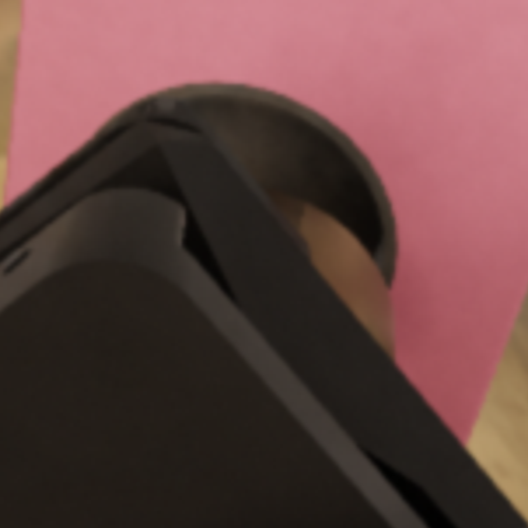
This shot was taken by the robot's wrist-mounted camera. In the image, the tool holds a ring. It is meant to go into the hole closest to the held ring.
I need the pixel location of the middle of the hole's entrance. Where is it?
[225, 241]

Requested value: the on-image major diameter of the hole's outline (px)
313 px

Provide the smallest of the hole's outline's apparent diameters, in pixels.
268 px

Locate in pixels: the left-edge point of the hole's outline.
[78, 191]

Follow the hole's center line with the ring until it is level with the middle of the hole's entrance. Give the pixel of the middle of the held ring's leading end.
[246, 290]

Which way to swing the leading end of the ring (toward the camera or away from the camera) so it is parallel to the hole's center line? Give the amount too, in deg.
toward, 1°

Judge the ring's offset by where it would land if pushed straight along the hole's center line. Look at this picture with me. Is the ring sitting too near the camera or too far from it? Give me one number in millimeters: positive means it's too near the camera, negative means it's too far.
-8.8 mm

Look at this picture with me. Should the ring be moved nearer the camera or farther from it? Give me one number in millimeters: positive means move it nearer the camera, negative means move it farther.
+8.8 mm

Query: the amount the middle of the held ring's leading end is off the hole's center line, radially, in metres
0.0110 m

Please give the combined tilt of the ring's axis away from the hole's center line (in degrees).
1°
